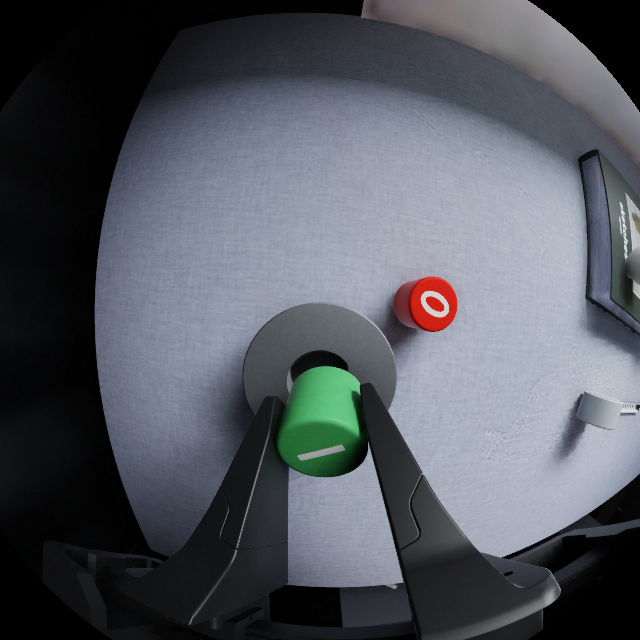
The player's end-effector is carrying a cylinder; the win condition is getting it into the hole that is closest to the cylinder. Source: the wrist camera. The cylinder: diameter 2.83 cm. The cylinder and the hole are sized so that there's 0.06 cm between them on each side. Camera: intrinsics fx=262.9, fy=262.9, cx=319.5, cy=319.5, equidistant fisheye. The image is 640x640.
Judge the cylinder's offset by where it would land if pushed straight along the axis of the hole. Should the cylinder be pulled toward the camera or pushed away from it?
pulled
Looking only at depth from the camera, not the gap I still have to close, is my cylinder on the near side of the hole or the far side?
It's on the far side.
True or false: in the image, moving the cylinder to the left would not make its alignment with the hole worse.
True
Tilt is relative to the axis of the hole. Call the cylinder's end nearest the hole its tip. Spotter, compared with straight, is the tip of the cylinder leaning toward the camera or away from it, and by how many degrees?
Toward the camera, 17°
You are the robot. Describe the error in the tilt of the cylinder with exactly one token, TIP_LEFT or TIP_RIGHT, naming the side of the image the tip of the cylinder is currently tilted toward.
TIP_RIGHT
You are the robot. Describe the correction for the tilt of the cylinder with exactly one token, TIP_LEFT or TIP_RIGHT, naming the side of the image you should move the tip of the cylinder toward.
TIP_LEFT
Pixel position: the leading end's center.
[327, 396]
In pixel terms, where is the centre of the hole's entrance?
[320, 382]
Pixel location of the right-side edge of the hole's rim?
[352, 379]
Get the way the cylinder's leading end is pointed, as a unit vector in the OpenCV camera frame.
[0.09, -0.35, 0.93]
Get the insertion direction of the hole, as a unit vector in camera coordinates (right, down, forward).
[-0.02, -0.06, 1.00]
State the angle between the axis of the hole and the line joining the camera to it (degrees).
17°
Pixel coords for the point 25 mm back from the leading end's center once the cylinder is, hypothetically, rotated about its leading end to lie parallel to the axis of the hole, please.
[330, 424]
